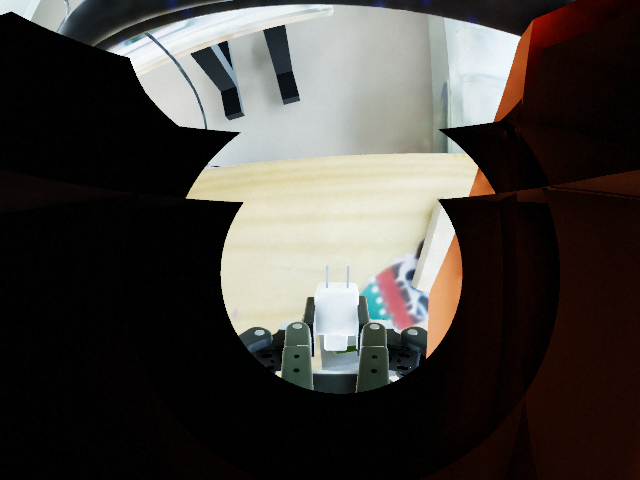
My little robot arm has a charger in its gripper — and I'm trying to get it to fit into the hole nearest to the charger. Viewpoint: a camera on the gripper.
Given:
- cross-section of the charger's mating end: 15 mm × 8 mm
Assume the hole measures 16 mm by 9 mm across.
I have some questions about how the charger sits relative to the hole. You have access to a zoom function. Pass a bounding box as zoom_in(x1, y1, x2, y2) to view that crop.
zoom_in(290, 270, 410, 390)
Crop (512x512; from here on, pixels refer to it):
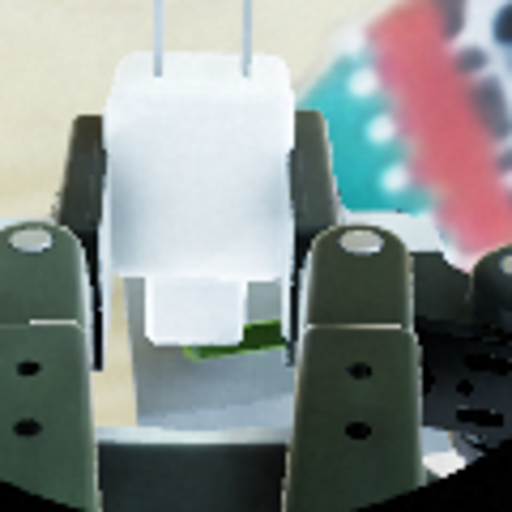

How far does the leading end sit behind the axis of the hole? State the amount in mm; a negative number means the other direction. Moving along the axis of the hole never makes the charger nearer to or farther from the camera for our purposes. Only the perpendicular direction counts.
-6.0

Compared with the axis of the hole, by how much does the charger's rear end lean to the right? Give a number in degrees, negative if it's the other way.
7.8

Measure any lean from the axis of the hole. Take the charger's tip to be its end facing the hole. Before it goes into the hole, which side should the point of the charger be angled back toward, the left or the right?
It should be angled back toward the right.

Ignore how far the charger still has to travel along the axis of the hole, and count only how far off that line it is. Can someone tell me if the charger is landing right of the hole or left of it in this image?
It's landing left of it.

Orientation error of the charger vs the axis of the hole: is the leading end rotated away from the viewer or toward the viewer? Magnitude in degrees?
0.6° away

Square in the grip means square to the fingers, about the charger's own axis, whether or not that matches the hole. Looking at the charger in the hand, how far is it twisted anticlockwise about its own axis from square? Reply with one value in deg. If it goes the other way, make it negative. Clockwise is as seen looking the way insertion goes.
-1.0

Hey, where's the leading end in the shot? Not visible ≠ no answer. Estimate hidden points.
x=194, y=335

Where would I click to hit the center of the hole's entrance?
x=239, y=339

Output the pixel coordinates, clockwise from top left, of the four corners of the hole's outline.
x=187, y=334, x=284, y=319, x=293, y=344, x=192, y=359

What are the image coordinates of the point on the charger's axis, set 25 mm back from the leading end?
x=198, y=187

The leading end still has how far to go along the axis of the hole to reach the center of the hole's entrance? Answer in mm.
4.7 mm

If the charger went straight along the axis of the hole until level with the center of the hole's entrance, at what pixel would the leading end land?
x=197, y=362
